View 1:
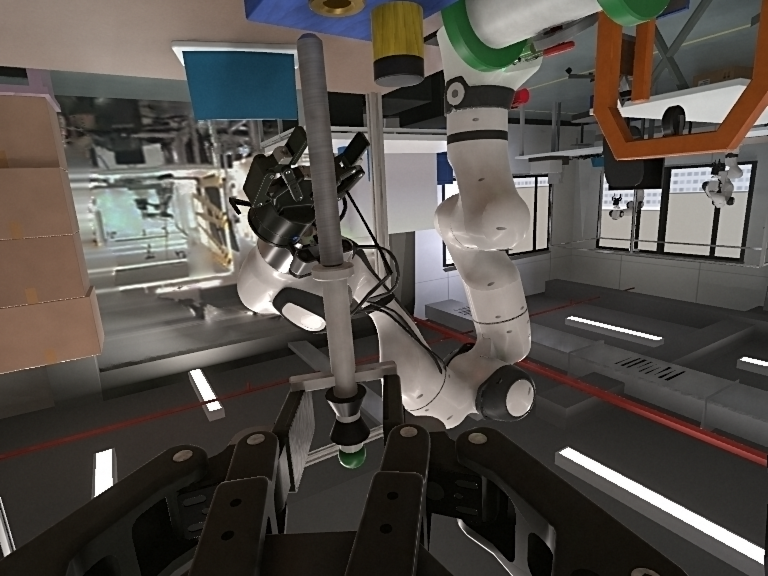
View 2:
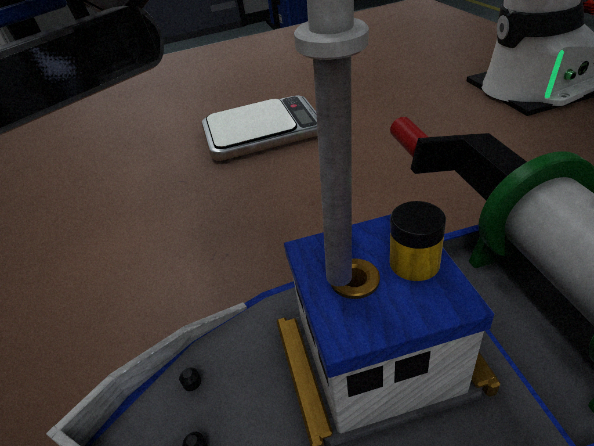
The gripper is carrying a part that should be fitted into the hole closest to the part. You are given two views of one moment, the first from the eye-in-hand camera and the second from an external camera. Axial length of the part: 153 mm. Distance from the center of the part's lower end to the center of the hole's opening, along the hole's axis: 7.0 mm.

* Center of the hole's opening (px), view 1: (337, 6)
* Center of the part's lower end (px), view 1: (308, 35)
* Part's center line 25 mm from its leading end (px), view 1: (317, 122)
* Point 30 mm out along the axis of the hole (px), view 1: (344, 112)
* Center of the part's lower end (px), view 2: (339, 280)
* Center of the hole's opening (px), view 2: (354, 275)
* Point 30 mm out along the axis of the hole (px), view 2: (350, 206)
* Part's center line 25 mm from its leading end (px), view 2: (337, 220)
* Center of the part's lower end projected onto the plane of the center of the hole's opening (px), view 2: (340, 294)
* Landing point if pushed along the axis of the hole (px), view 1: (306, 9)
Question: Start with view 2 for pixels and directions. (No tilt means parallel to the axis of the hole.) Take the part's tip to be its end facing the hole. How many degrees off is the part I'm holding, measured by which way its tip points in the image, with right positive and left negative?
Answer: -2°
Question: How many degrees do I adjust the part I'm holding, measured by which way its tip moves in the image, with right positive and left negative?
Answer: 2°
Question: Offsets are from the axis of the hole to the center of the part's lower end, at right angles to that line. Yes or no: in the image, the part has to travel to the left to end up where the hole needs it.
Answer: No
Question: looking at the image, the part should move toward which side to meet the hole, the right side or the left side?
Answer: the right side
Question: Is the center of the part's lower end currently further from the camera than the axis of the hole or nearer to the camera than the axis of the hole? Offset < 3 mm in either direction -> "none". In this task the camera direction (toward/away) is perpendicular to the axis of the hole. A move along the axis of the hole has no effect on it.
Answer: Nearer
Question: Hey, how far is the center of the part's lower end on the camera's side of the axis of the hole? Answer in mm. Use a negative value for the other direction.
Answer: 8.1
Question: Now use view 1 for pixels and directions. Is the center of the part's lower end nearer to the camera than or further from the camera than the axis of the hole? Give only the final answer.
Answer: Further
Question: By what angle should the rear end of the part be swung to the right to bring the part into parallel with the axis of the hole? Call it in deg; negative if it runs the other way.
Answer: -1
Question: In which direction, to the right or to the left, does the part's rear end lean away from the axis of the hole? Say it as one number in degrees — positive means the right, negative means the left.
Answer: 1
